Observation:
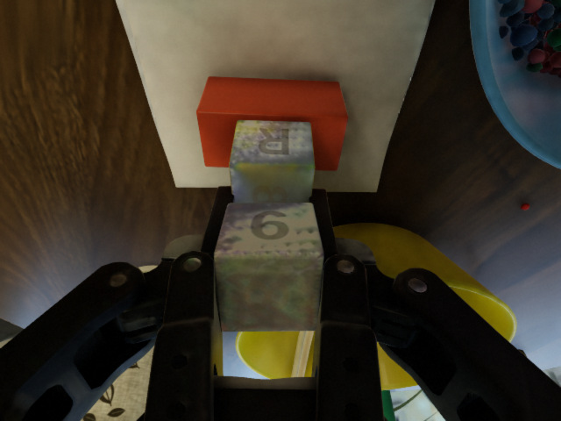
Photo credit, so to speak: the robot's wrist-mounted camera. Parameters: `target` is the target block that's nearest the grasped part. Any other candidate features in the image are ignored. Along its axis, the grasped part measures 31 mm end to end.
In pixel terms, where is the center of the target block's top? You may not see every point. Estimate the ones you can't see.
[271, 197]
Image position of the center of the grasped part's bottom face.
[270, 237]
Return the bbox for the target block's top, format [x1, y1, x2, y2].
[228, 164, 315, 224]
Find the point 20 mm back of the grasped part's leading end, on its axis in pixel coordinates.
[269, 273]
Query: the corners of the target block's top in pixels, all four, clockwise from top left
[228, 164], [315, 166], [308, 224], [234, 222]
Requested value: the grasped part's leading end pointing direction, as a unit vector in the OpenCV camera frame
[-0.01, -0.48, 0.88]
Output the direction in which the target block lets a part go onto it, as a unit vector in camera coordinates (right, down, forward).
[0.00, -0.72, 0.69]
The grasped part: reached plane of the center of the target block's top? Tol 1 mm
No
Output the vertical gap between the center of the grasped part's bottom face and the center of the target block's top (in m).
0.0115
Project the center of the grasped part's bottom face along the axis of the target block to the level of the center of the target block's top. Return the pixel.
[271, 214]
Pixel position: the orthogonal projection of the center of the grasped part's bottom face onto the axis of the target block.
[271, 220]
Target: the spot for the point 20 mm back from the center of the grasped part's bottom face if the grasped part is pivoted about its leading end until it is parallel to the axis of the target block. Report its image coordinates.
[268, 285]
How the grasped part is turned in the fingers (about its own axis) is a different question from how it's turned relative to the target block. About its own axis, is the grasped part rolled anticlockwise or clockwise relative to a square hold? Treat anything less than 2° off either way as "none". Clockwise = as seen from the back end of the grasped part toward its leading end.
none
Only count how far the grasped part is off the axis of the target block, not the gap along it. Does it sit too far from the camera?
Yes.
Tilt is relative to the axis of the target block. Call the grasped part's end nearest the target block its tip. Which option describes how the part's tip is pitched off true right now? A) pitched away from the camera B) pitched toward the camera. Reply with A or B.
A
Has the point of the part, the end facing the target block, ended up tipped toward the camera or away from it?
Away from it
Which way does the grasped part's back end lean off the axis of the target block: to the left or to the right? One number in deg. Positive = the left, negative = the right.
0
